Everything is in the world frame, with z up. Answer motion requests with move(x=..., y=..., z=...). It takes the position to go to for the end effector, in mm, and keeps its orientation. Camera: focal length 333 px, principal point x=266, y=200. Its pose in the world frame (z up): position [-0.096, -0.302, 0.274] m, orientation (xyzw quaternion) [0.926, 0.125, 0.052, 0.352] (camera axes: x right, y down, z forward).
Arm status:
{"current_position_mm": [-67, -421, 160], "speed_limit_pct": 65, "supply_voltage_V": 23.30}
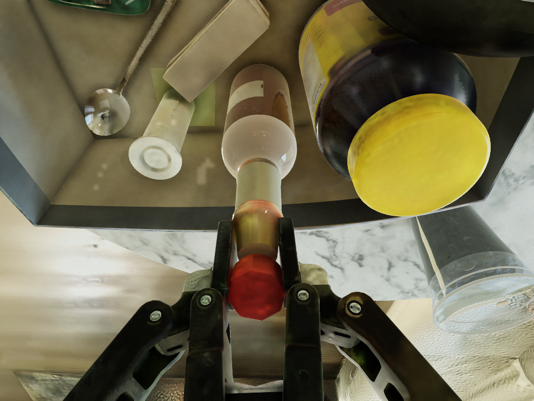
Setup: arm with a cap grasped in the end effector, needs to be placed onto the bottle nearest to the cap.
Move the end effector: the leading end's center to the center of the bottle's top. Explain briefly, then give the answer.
Now at [-67, -421, 160]
Move by [-2, 7, -7]
x: -67 - 2 = -69
y: -421 + 7 = -414
z: 160 - 7 = 153
=> move(x=-69, y=-414, z=153)

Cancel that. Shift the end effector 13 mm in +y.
move(x=-67, y=-408, z=160)
